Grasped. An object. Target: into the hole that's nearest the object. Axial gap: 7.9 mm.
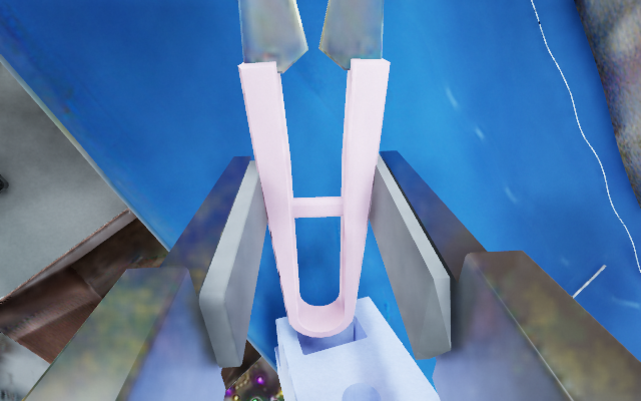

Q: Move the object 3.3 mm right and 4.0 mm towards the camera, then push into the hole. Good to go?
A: Not yet. That move goes the wrong way. Tilt the object's tail end 8° away from the camera, pivoting on its leading end. Roll it 16° counterclockwise, as seen from its tail end. Shift the object 3.3 mm right and 4.0 mm away from the camera. Then slide it straight in.
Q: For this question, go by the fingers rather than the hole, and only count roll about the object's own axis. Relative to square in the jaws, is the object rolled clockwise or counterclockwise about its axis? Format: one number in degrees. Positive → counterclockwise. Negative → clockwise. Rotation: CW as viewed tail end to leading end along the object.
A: -1
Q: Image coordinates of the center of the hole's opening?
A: (331, 333)
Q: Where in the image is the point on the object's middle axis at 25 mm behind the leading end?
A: (319, 264)
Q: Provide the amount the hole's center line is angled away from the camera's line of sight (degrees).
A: 44
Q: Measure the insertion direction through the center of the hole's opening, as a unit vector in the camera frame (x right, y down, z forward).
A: [0.03, 0.93, 0.38]
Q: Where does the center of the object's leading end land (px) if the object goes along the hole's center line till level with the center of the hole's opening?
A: (321, 343)
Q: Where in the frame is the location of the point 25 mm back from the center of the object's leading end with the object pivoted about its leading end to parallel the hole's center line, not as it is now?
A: (318, 257)
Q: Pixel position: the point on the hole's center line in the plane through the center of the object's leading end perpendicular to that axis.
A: (330, 315)
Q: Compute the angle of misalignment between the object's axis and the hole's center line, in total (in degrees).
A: 8
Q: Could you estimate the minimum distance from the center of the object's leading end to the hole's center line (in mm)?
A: 5.2
